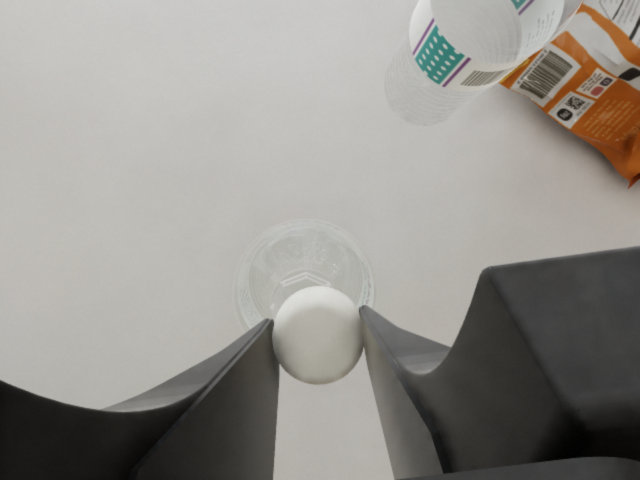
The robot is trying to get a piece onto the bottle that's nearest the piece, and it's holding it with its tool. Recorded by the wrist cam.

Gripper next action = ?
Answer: Tilt the piece's back end 2.5 deg right and 4.9 deg up in the image, pivoting on its leading end. Move the piece 4.2 mm left and 5.9 mm up in the image. Then slide it straight on.
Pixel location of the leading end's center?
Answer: [318, 329]
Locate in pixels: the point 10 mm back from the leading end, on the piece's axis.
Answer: [318, 339]
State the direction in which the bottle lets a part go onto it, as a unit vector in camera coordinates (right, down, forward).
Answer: [-0.03, -0.02, 1.00]
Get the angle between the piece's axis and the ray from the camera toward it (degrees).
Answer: 17.5 deg
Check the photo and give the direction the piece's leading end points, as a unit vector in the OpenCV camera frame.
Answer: [0.02, -0.10, 0.99]
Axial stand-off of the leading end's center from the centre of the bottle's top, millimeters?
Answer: Unclear when looking along the axis: probably 1 to 16 mm. A look from the side would settle it.
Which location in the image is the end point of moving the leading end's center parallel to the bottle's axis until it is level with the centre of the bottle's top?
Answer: [318, 327]
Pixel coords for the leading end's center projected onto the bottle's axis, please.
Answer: [305, 311]
